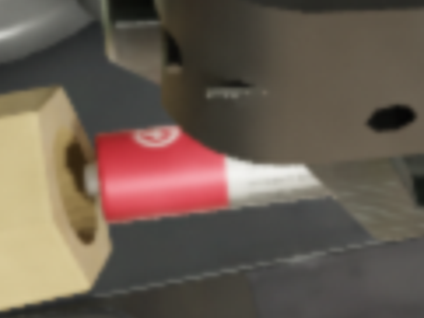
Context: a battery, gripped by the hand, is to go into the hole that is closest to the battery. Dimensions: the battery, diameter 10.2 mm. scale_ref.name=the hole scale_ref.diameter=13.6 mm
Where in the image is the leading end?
(85, 180)
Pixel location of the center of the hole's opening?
(76, 185)
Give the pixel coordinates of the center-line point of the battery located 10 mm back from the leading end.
(186, 169)
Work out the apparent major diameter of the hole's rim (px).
123 px
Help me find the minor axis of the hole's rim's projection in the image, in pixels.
34 px
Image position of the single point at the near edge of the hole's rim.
(58, 188)
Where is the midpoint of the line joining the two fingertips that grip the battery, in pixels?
(406, 162)
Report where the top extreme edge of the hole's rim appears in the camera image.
(62, 124)
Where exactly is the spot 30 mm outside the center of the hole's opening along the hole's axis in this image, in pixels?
(360, 128)
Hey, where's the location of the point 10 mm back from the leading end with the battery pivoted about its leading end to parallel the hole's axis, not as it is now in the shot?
(183, 161)
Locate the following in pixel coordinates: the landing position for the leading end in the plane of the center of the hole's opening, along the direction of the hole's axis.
(77, 182)
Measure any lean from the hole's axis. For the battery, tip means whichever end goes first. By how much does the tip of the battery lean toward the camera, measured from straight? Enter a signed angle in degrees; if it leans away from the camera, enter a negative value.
12°
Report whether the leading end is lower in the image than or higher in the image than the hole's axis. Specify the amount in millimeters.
0 mm
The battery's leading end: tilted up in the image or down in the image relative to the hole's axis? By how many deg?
up, 6 deg
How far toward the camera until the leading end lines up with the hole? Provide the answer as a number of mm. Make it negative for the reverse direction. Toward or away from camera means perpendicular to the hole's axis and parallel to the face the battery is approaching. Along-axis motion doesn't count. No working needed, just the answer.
1
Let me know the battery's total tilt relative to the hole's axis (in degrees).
14 deg
